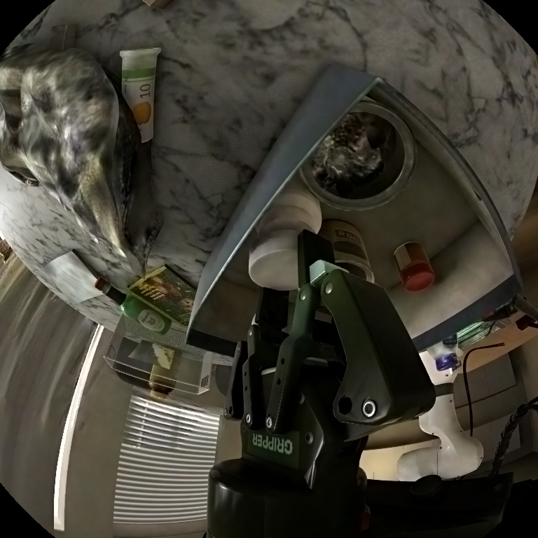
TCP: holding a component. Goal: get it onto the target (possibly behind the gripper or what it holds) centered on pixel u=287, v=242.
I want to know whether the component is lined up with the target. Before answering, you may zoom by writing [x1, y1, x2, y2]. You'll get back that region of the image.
[230, 190, 340, 300]
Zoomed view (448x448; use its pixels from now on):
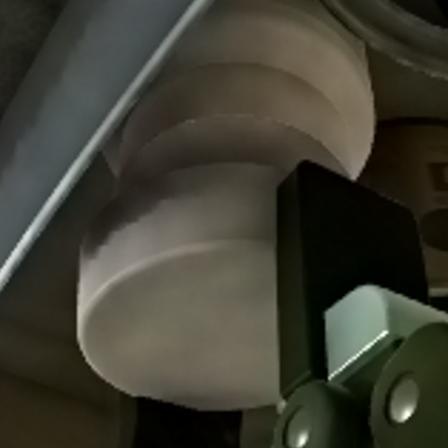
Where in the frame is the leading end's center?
[222, 260]
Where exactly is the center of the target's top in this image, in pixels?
[234, 212]
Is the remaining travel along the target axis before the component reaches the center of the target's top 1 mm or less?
No
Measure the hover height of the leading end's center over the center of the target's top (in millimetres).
8.2
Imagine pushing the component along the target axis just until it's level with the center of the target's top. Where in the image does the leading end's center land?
[223, 225]
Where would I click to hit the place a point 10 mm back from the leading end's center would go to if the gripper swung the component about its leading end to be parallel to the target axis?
[221, 306]
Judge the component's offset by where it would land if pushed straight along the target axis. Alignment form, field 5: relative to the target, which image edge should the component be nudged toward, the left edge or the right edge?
Right edge
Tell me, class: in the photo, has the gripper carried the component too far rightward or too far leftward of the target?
It has carried it too far leftward.
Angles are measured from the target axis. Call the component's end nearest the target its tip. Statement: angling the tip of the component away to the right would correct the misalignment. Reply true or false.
true
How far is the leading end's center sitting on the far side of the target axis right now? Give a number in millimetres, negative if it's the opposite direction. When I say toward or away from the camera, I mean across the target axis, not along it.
3.0
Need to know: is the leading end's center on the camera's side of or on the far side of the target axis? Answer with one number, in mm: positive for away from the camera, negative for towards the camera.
3.0
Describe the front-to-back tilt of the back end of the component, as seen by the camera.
Leaning away from the camera
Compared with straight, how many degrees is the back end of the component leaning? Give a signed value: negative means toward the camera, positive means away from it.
+6°
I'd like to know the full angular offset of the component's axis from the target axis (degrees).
8
